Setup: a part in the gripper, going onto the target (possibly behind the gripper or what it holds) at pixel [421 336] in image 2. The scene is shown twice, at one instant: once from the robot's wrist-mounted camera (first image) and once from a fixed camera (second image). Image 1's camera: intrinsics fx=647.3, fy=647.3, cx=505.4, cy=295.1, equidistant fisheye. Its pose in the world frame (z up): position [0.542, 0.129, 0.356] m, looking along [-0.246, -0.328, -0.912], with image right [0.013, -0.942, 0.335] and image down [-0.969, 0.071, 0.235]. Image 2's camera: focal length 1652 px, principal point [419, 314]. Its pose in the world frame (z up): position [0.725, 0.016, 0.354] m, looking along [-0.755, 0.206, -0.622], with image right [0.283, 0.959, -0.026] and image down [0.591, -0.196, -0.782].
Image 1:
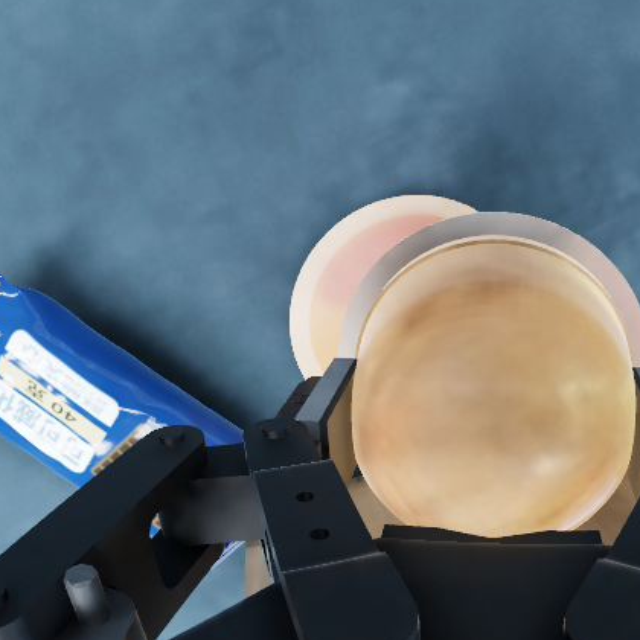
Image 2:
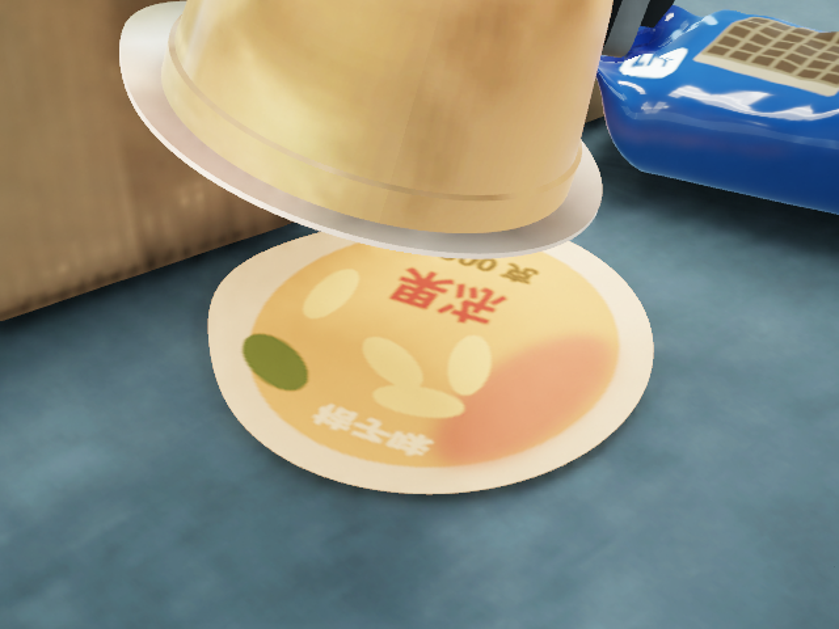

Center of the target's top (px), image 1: [421, 324]
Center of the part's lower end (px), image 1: [500, 375]
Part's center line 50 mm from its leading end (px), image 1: [502, 466]
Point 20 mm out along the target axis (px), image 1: [434, 342]
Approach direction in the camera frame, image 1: [-0.34, -0.24, 0.91]
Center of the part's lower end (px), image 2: [356, 116]
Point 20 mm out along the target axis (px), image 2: [419, 256]
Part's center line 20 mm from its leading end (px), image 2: [386, 15]
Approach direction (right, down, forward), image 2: [0.03, 0.78, 0.62]
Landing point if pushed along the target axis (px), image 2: [369, 346]
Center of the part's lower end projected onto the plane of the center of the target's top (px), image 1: [451, 322]
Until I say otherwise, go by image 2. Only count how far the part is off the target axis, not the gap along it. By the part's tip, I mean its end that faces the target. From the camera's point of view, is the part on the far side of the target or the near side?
The near side
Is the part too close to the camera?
Yes.
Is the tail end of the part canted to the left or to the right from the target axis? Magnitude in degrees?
Right, 18°
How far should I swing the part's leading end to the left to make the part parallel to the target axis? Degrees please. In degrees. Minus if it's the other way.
-18
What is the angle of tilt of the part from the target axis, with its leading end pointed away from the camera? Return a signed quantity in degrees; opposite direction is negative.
-6
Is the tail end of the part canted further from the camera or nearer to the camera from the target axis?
Further
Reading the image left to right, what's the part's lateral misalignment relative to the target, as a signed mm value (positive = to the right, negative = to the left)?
-10 mm
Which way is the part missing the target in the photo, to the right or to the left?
It's missing it to the left.
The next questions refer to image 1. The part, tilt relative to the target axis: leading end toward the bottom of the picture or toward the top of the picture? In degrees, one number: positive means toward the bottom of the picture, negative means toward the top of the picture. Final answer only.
-1
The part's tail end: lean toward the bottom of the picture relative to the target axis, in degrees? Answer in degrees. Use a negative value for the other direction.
1
